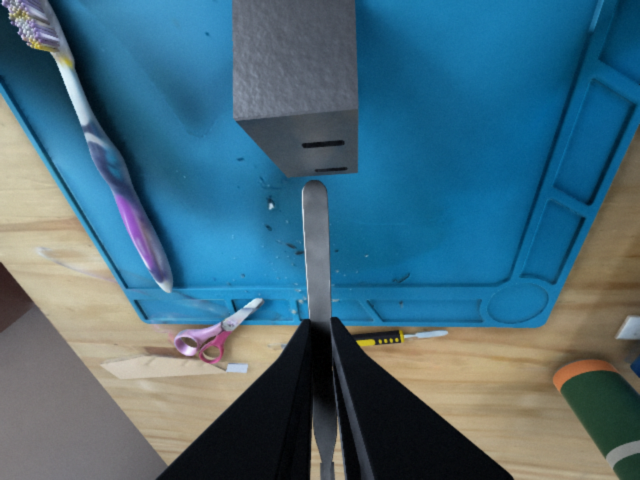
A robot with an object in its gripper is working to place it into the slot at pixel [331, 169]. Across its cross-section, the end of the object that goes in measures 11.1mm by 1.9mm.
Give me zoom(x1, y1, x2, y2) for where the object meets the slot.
zoom(240, 130, 390, 280)
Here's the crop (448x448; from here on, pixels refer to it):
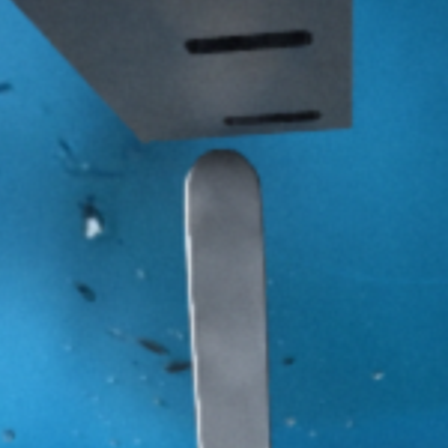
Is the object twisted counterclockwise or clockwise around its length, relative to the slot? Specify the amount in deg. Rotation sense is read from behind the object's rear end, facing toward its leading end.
clockwise, 9°
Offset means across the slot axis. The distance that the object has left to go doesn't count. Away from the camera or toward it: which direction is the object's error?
Away from the camera.
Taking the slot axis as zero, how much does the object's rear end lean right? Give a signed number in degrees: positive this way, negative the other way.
1
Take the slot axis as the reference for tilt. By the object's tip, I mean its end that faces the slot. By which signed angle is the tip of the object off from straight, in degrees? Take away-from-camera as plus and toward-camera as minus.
+4°
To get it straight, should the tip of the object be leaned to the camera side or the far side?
Lean it 4° to the camera side.
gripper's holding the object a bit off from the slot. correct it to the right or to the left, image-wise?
to the right
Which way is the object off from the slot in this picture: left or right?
left
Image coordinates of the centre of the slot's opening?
(271, 118)
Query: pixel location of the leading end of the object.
(220, 150)
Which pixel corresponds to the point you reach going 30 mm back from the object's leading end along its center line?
(230, 360)
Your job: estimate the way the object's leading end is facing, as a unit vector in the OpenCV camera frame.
[-0.05, -0.99, 0.12]
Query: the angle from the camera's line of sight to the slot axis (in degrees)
72°
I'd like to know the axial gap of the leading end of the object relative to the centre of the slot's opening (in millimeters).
2 mm
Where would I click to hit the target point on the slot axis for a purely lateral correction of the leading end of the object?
(272, 135)
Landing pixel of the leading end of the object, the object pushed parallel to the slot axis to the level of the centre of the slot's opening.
(220, 134)
